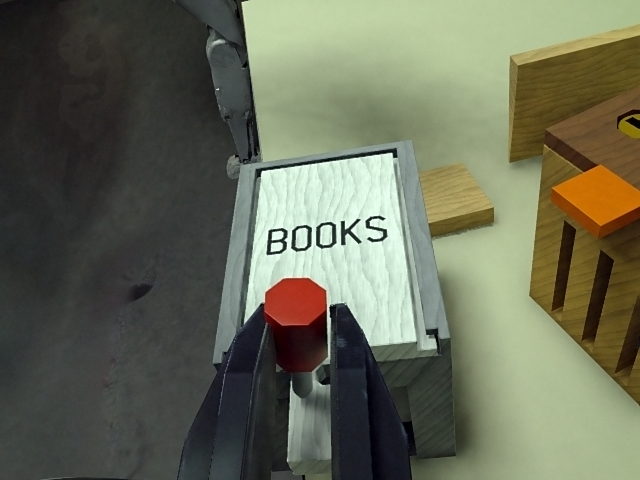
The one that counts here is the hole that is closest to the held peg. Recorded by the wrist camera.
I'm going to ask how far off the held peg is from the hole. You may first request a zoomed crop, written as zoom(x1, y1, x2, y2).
zoom(240, 340, 380, 480)
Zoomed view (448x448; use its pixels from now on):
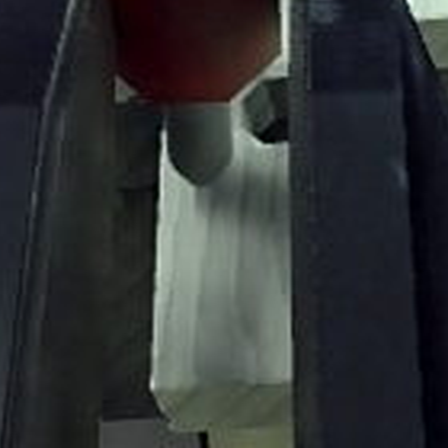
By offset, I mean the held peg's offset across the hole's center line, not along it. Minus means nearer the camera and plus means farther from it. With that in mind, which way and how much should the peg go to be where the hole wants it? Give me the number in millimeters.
+5 mm
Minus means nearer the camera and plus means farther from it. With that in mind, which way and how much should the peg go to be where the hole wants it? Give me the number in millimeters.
+5 mm
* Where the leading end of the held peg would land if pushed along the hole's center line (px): x=205, y=183
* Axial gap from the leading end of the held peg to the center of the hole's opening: 2 mm
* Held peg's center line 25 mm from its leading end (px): x=189, y=13
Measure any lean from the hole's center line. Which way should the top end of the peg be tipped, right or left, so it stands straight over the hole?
It should be tipped left.
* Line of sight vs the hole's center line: 34 degrees
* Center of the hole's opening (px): x=277, y=103
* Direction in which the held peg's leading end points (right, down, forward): [0.02, 0.71, 0.70]
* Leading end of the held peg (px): x=202, y=174
